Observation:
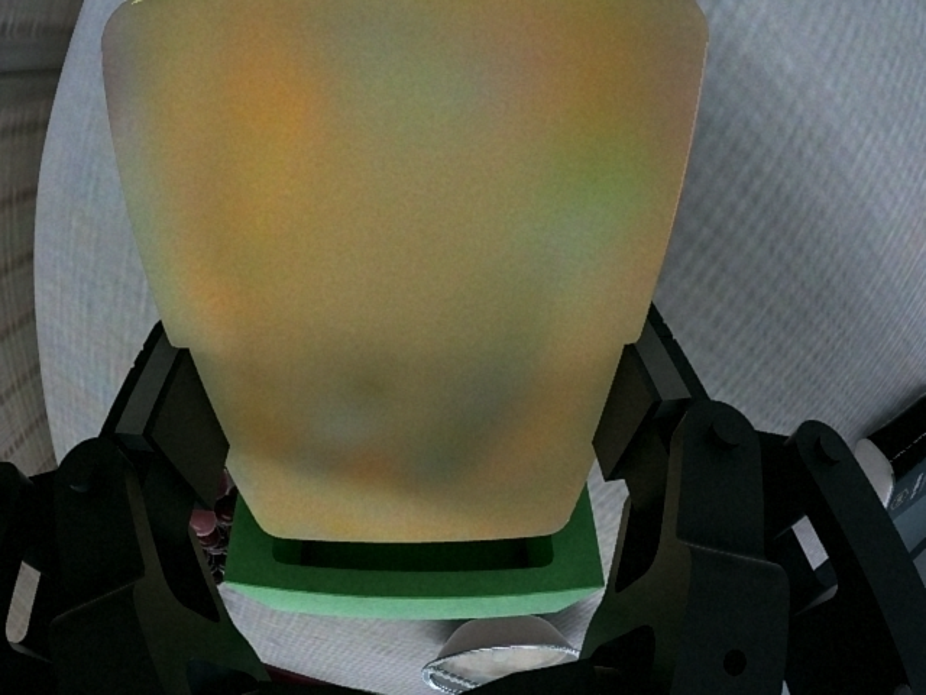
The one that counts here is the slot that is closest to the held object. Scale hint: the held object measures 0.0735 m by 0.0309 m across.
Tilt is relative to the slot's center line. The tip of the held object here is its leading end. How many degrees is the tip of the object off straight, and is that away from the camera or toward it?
11°, toward the camera
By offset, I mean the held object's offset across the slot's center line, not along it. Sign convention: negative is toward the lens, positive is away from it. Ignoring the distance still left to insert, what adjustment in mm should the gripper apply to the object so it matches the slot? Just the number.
-2
